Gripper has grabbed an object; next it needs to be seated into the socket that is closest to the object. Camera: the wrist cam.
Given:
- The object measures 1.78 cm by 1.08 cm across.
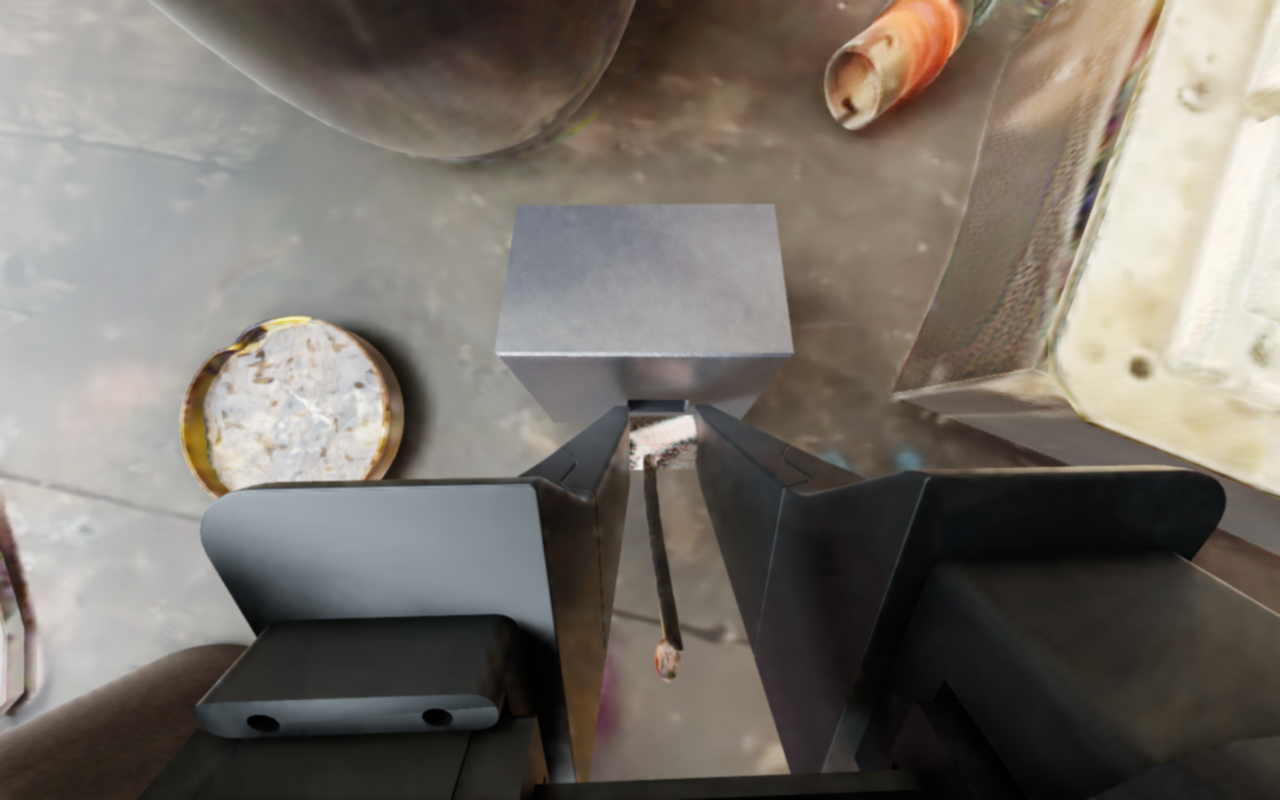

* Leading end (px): [661, 428]
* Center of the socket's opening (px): [656, 406]
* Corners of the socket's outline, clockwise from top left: [625, 399], [689, 400], [685, 412], [627, 411]
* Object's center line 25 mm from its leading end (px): [663, 508]
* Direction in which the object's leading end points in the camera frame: [0.02, -0.70, 0.72]
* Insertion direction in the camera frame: [0.01, -0.94, 0.33]
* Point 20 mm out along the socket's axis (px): [656, 472]
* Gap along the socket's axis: 8.7 mm
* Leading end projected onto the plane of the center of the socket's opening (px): [661, 399]
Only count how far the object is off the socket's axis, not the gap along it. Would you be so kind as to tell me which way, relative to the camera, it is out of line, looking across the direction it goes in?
Toward the camera
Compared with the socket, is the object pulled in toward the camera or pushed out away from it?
Pulled in
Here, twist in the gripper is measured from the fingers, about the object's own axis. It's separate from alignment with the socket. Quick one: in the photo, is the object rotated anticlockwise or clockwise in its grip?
It's rotated anticlockwise in its grip.
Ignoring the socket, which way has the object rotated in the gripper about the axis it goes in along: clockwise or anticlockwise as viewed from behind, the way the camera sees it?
anticlockwise
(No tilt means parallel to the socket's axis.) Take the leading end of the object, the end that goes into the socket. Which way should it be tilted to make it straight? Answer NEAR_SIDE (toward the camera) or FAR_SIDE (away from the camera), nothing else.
NEAR_SIDE
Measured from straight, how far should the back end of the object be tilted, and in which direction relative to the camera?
26.3°, away from the camera
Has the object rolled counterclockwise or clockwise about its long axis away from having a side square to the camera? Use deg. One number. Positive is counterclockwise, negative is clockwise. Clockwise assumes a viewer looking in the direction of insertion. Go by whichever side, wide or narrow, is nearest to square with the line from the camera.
-0.2
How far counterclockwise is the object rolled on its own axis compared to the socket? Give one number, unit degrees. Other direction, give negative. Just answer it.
2.4
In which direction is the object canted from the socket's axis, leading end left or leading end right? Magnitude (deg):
0.6 degrees left
